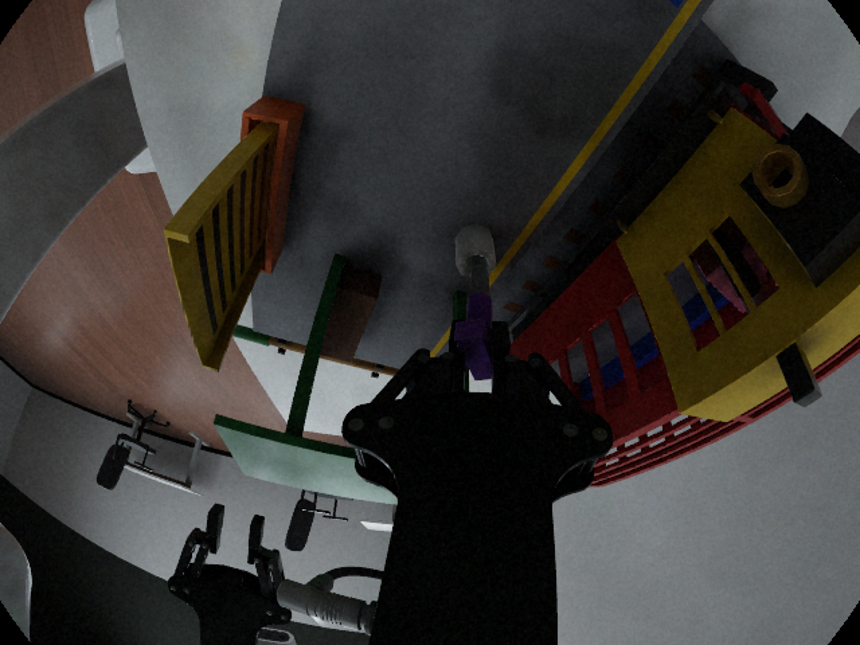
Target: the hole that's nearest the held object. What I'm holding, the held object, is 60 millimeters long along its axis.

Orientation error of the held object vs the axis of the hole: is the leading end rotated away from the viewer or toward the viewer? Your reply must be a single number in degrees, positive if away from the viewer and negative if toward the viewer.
1
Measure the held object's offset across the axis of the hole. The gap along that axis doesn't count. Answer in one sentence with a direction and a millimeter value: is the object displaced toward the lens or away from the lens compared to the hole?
It is displaced 5.2 mm toward the lens.
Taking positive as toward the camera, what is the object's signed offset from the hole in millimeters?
+5.2 mm
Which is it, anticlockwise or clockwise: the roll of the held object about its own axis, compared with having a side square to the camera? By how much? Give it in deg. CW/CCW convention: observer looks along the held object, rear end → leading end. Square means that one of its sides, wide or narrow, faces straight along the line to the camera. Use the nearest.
Can't tell exactly from this view: somewhere between 2° clockwise and 30° anticlockwise. A closer look or another angle would help.
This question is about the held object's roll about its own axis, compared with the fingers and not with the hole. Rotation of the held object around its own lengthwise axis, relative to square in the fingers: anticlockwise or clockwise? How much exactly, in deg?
Can't tell exactly from this view: probably between 1° clockwise and 31° anticlockwise. I'd look again from closer, or from another side.
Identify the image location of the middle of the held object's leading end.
x=480, y=268
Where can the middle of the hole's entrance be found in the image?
x=476, y=265
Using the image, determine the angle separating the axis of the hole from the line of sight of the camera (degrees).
44
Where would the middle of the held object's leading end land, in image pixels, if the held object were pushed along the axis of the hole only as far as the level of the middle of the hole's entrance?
x=479, y=258
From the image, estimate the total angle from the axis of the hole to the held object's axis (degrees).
4
